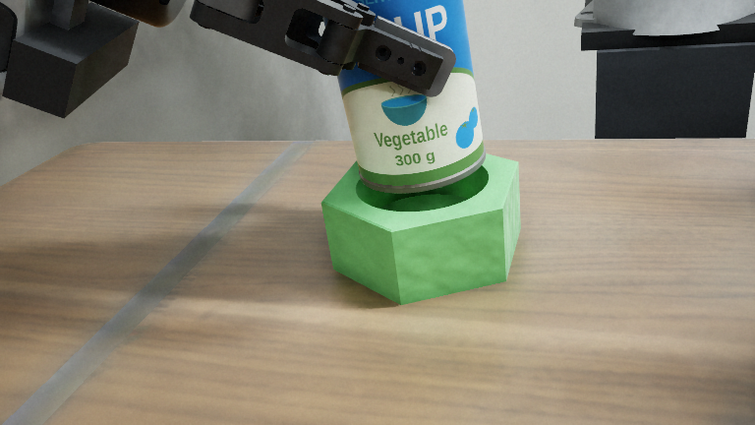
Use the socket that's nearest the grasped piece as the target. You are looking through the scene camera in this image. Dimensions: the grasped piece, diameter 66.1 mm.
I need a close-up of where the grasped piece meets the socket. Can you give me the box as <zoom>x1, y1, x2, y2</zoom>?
<zoom>270, 0, 600, 330</zoom>
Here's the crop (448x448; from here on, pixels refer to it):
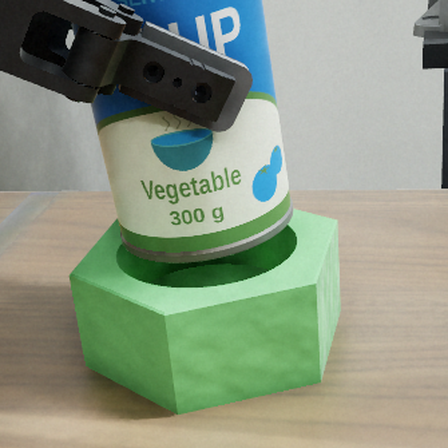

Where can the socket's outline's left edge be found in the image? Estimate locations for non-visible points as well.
[116, 255]

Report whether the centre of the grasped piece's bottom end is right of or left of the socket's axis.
right

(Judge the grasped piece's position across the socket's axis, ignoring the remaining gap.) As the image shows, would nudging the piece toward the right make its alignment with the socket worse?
Yes

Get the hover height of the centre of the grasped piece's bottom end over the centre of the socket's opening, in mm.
3.7

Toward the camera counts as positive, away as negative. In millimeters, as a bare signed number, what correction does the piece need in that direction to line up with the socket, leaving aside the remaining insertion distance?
13.1

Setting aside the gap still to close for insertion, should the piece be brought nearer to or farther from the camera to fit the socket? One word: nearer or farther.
nearer

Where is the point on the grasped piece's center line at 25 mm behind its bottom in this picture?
[194, 161]

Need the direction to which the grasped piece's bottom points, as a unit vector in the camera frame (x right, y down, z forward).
[0.20, 0.87, 0.45]

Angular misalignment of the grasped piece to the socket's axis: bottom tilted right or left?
right

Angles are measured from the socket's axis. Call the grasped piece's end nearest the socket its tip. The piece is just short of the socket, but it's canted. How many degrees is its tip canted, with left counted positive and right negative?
-4°

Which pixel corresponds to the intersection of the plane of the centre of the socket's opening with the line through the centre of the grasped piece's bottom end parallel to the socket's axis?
[207, 231]

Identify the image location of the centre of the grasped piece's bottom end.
[206, 222]
